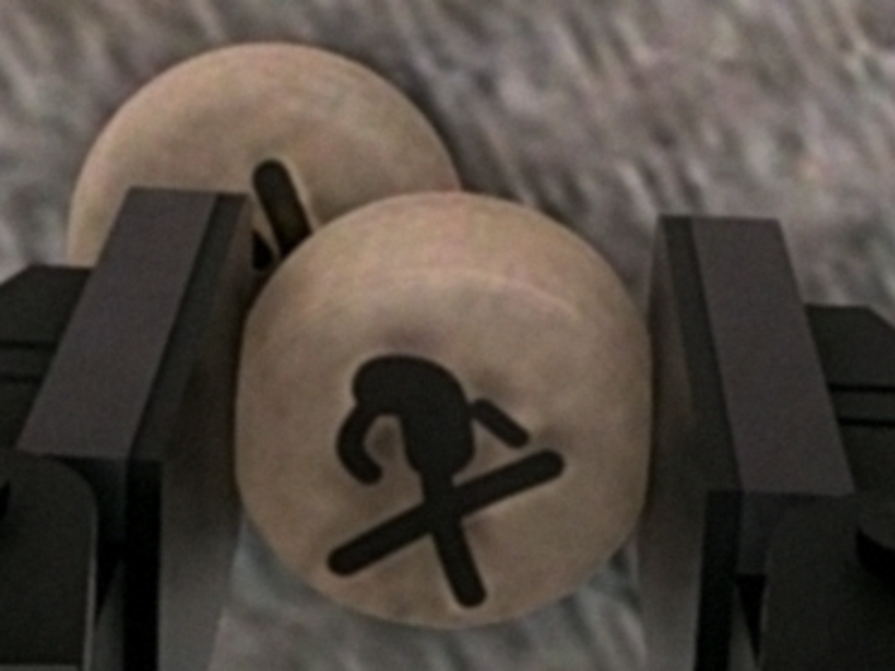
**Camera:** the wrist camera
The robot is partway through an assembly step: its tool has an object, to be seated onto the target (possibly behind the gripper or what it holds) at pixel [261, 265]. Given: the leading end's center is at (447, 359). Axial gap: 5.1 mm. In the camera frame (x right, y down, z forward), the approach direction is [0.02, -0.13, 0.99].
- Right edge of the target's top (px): (452, 302)
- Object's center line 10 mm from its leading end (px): (441, 455)
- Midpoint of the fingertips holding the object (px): (444, 409)
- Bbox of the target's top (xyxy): [70, 75, 452, 450]
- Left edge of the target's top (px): (69, 228)
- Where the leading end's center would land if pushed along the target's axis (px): (449, 333)
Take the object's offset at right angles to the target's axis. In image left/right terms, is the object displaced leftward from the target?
No
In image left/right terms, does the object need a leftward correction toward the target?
Yes
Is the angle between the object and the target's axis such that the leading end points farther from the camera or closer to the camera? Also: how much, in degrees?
Closer, 14.7°
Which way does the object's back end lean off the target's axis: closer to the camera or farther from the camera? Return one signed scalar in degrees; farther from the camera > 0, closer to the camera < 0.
14.7
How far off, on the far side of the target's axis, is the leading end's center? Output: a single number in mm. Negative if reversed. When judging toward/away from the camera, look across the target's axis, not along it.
2
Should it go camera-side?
Yes.
